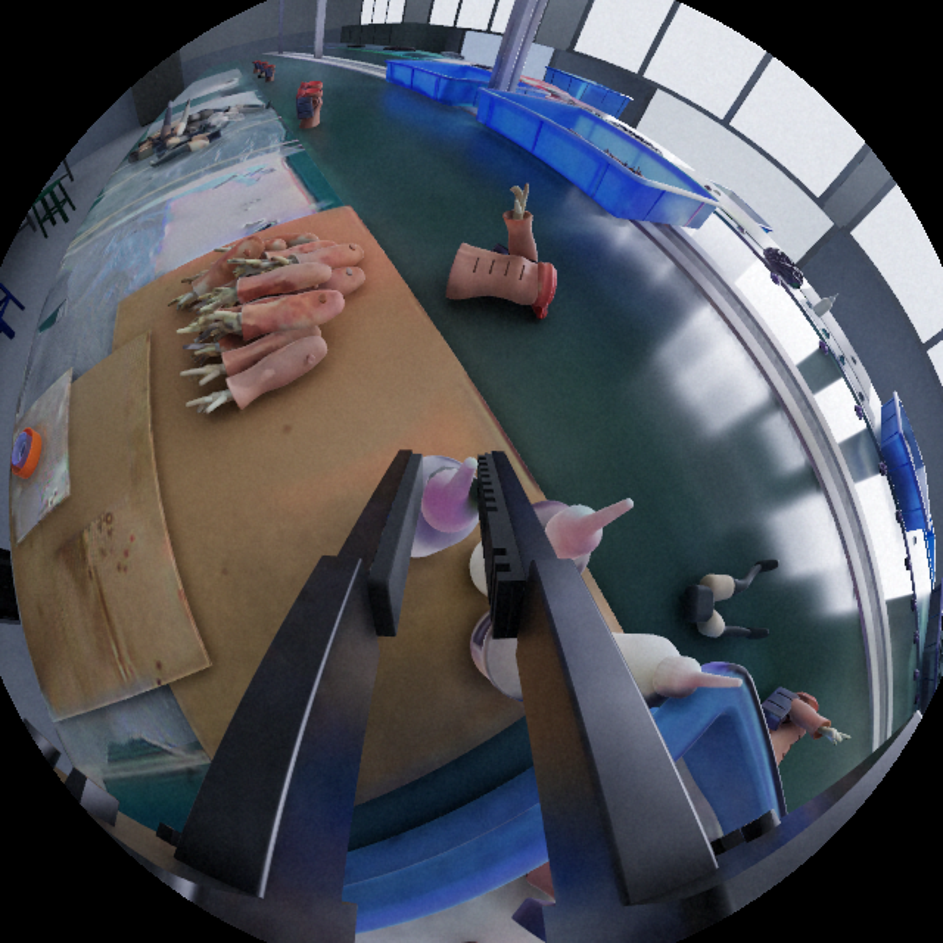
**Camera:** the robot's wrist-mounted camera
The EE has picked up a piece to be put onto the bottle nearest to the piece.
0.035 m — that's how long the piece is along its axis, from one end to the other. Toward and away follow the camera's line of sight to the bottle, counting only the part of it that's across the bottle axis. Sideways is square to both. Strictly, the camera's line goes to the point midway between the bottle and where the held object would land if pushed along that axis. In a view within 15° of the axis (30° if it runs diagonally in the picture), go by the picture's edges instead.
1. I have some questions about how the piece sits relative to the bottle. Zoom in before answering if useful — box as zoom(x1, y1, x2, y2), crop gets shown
zoom(370, 440, 520, 590)
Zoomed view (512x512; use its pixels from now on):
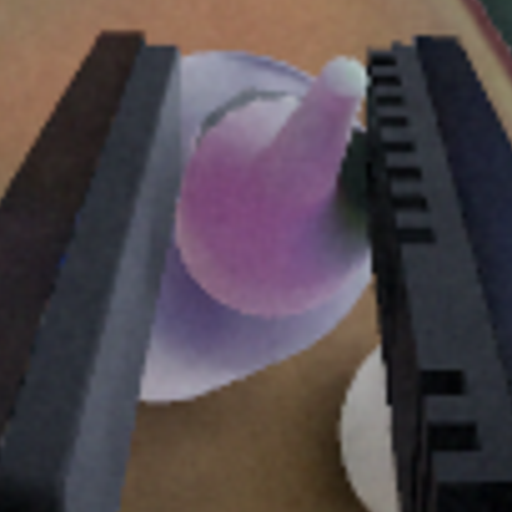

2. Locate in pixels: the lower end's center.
x=268, y=224

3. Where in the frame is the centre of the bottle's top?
x=266, y=153

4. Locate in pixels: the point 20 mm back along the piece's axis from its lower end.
x=302, y=152

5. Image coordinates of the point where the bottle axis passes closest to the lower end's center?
x=268, y=148

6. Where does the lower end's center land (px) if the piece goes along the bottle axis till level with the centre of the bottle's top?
x=266, y=228

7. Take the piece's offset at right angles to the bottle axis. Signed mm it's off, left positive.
-3.0 mm

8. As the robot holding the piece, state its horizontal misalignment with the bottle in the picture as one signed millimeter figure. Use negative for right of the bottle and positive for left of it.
-3.0 mm

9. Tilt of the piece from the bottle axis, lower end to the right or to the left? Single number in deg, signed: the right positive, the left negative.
1

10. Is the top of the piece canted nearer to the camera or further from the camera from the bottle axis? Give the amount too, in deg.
0 deg

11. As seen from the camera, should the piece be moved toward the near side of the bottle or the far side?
far

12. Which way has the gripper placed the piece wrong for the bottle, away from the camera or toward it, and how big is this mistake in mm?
Toward the camera, 6.1 mm.
